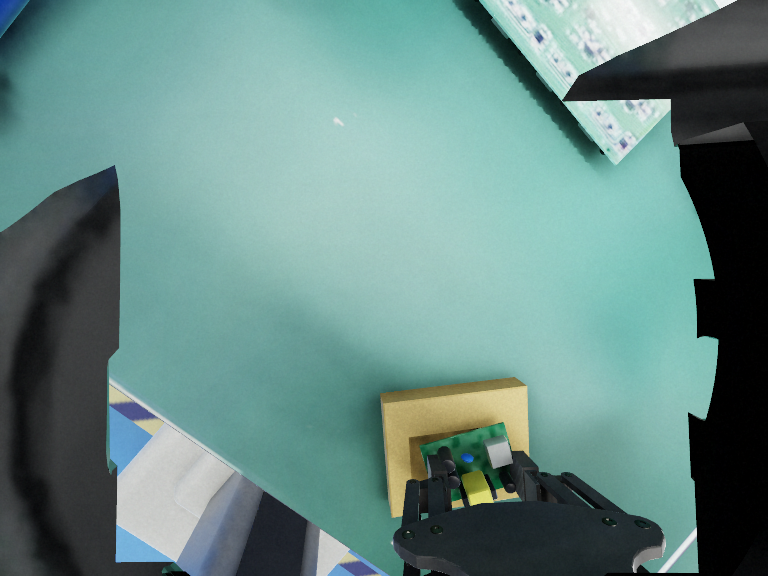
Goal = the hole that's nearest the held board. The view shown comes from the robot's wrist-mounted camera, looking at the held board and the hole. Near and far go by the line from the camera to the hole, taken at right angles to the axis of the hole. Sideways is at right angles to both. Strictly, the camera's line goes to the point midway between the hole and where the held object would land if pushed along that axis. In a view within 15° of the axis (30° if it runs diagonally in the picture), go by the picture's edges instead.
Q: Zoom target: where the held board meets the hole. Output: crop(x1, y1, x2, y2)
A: crop(370, 370, 550, 550)
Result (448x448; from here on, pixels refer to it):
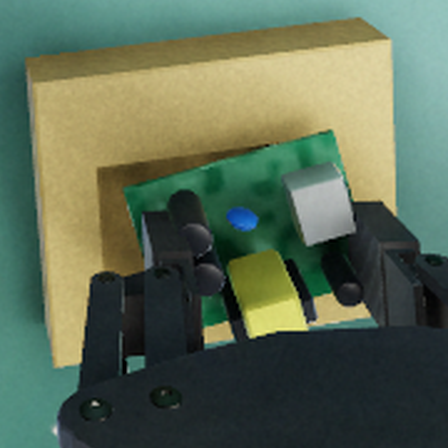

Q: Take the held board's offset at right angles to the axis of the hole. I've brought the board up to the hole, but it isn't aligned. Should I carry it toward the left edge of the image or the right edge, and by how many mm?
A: The left edge, 8.3 mm

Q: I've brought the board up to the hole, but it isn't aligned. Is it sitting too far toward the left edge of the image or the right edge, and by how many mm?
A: The right edge, 8.3 mm

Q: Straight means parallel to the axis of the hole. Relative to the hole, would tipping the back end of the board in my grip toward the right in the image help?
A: Yes

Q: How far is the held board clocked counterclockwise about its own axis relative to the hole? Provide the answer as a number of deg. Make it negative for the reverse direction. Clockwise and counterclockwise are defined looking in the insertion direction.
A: 12

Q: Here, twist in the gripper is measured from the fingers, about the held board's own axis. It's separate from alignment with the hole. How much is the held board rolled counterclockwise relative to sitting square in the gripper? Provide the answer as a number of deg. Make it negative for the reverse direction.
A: 13

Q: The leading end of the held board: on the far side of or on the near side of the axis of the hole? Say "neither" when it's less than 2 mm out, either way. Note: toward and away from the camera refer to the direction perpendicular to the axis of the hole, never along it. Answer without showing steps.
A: neither

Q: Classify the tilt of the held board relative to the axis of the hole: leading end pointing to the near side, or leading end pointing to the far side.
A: Far side

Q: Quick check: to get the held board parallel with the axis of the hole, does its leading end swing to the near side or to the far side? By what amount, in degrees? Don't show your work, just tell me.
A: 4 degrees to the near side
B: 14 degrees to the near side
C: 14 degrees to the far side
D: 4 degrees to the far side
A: A

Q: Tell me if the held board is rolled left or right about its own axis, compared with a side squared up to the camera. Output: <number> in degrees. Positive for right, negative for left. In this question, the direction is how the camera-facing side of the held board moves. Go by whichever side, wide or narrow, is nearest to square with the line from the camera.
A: 6

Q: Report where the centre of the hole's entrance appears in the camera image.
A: (204, 228)

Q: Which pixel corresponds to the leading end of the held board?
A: (248, 232)

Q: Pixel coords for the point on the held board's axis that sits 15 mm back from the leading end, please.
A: (266, 275)

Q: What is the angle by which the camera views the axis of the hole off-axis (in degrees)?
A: 37 degrees

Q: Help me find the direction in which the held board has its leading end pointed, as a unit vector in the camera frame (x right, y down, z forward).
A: [0.01, -0.08, 1.00]

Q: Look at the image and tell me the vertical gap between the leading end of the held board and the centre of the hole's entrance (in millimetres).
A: 9.4 mm

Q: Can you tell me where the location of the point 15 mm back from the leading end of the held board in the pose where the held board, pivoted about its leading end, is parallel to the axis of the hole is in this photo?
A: (275, 276)

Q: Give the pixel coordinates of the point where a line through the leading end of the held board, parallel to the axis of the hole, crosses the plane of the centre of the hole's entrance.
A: (233, 208)
